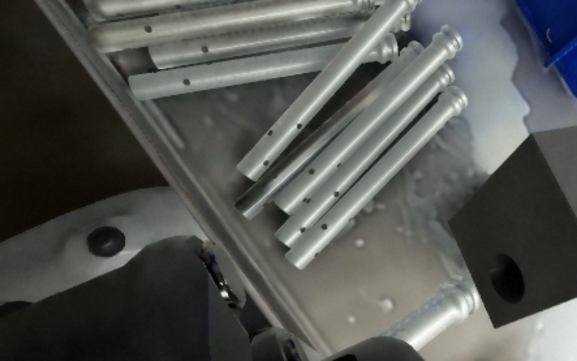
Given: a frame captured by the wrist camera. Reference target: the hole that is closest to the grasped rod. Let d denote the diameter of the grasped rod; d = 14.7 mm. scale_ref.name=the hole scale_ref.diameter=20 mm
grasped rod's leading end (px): (465, 292)
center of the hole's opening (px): (506, 278)
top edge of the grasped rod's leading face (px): (454, 274)
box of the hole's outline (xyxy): [489, 253, 524, 303]
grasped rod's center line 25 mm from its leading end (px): (414, 330)
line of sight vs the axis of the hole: 54°
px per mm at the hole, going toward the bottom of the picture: 2.7
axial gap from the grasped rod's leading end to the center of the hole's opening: 18.8 mm
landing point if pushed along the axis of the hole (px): (505, 277)
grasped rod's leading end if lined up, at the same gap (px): (465, 293)
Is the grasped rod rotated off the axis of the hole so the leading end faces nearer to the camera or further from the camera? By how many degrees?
further, 6°
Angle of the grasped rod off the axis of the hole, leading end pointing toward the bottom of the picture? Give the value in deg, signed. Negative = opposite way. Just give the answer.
-13
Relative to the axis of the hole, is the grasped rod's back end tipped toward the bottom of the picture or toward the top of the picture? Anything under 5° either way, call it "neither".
down
